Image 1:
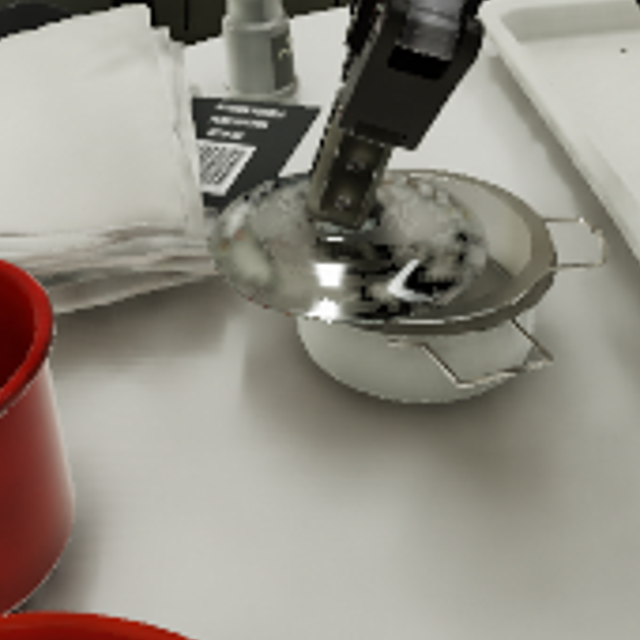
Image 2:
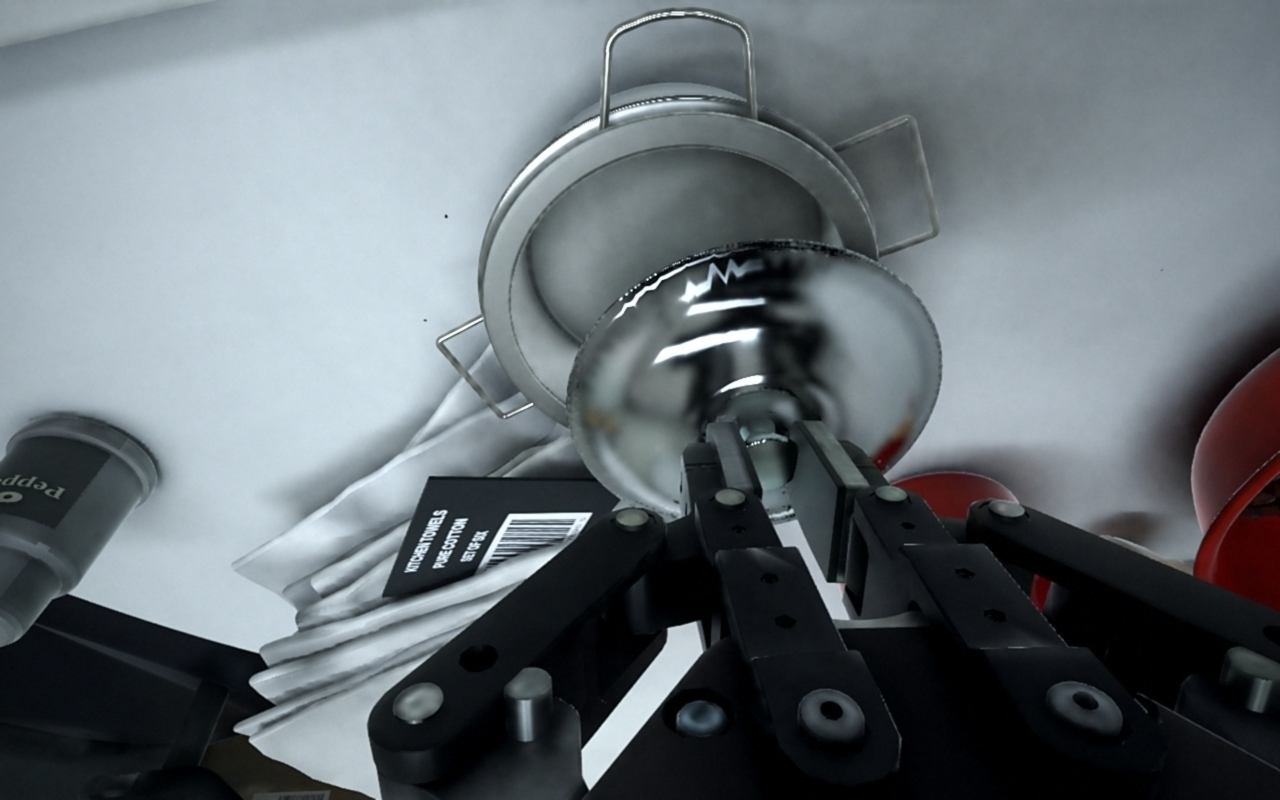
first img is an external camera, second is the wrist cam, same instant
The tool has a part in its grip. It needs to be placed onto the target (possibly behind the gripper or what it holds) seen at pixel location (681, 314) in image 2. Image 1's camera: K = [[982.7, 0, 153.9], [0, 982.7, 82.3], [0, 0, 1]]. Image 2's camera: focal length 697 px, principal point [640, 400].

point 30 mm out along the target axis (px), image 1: [408, 163]
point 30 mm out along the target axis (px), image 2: [693, 391]
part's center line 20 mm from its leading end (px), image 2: [765, 461]
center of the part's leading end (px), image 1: [345, 236]
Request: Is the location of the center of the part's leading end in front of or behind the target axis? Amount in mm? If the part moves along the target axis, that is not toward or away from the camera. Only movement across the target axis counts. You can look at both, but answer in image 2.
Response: behind, 25.9 mm
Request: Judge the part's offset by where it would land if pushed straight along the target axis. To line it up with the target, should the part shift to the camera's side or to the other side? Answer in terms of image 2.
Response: the camera's side
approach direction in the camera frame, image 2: [-0.04, -0.65, 0.76]
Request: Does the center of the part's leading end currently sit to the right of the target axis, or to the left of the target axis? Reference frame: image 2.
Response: right
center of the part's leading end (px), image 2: [752, 407]
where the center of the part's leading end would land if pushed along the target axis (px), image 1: [346, 261]
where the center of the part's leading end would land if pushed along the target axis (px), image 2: [745, 381]
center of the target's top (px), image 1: [410, 234]
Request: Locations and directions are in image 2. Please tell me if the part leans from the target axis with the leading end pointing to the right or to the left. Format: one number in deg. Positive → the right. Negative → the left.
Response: 0
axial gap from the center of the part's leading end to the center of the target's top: 10.6 mm
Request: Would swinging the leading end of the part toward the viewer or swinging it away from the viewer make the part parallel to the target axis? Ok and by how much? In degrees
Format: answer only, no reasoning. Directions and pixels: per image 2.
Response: toward, 1 degree
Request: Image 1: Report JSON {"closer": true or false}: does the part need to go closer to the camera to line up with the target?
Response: {"closer": false}
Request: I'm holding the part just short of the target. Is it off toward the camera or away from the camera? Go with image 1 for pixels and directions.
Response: It's off toward the camera.
